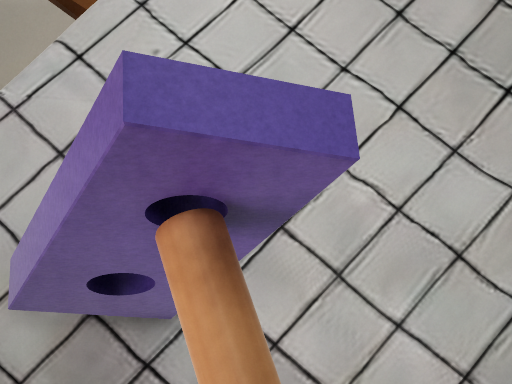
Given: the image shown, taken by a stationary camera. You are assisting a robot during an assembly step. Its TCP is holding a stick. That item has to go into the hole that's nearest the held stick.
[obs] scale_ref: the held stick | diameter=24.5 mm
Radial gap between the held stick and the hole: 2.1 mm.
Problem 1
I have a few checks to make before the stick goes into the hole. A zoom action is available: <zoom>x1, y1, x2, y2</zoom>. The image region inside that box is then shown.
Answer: <zoom>40, 94, 330, 384</zoom>
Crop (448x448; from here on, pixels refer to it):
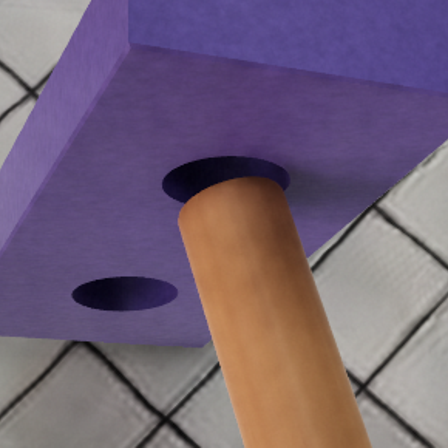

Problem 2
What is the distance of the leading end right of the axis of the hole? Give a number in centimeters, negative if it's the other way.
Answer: 0.06

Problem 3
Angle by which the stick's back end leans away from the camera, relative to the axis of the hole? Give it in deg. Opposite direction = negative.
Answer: -5

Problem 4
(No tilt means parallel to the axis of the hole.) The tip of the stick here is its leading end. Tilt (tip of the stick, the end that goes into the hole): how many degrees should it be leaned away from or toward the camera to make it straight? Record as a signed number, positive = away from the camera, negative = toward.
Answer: -5°

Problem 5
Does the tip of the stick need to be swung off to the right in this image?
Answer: Yes.

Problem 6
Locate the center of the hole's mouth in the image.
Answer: x=226, y=183

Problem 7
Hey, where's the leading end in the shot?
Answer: x=229, y=204

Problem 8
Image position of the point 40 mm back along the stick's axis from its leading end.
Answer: x=282, y=366

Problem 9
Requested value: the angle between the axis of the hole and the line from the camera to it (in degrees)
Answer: 66 degrees

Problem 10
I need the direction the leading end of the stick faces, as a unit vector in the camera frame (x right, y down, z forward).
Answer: [-0.31, -0.83, 0.47]

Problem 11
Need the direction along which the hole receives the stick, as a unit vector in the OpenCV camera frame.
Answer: [-0.07, -0.90, 0.42]

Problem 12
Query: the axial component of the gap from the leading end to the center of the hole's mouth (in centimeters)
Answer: 0.52 cm

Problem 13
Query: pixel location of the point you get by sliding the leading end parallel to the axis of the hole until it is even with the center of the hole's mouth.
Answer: x=229, y=182
